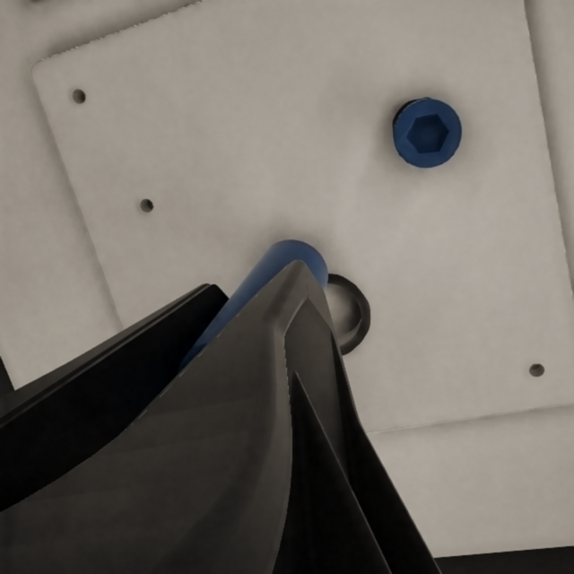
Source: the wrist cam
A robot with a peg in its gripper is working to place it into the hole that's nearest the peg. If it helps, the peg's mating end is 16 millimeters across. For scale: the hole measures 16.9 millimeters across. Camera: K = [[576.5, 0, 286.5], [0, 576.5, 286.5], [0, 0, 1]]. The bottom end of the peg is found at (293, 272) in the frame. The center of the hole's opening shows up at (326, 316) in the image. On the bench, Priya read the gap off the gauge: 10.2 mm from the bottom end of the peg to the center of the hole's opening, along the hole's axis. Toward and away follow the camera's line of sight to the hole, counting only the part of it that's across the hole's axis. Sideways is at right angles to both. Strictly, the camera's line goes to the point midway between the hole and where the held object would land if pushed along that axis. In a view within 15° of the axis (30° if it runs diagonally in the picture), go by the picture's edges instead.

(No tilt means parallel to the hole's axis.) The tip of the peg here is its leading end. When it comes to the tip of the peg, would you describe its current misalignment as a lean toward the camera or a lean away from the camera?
Toward

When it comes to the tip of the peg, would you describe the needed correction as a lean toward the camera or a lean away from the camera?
Away

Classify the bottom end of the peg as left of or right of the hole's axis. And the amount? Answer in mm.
11.6 mm left

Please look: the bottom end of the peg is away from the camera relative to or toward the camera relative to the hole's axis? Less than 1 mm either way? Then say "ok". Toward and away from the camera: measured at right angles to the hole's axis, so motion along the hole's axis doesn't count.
Toward

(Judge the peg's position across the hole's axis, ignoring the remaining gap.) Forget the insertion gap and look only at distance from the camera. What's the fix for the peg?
Move it away from the camera.
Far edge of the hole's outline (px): (311, 344)
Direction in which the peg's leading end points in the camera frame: [0.22, -0.37, 0.90]
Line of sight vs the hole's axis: 21°
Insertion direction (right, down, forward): [0.19, -0.28, 0.94]
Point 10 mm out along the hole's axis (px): (320, 330)
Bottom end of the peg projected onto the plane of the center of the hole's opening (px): (301, 261)
